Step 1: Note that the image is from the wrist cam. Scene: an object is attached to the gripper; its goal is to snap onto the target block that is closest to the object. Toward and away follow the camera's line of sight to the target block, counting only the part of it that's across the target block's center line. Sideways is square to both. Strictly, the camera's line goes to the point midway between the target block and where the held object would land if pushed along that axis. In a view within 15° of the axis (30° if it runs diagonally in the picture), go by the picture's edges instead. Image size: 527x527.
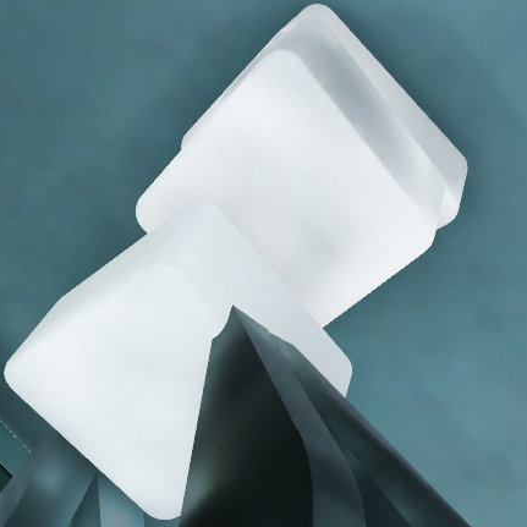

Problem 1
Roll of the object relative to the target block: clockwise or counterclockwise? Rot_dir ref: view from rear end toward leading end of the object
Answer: clockwise
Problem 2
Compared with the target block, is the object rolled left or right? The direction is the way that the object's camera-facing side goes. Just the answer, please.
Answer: right
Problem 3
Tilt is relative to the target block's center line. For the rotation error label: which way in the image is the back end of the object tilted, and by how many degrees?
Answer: Right, 2°
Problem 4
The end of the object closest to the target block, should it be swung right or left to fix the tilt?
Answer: It should be swung right.
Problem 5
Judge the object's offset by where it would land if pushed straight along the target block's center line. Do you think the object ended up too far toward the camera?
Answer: No
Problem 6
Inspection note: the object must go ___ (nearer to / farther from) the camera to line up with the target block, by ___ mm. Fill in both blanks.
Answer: Nearer to, 23.0 mm
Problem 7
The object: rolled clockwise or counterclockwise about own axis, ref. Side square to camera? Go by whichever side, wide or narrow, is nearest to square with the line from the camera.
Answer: clockwise
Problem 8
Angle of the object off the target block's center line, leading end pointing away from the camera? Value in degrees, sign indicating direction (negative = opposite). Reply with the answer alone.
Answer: -1
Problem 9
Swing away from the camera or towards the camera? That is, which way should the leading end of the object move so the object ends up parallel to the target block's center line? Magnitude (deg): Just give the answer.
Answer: away, 1°
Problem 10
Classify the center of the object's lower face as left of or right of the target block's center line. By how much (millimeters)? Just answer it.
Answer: left, 0.6 mm
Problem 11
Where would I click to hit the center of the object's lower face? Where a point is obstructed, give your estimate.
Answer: (200, 337)
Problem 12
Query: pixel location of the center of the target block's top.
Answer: (276, 223)
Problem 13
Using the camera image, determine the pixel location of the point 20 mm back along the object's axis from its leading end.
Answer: (163, 407)
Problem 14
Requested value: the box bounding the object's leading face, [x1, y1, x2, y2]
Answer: [50, 186, 362, 455]
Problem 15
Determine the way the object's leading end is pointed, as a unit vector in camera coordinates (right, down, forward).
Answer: [0.27, -0.59, 0.76]
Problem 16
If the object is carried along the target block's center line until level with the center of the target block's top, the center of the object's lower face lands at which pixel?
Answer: (213, 317)
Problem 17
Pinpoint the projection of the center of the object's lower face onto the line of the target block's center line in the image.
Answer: (265, 241)
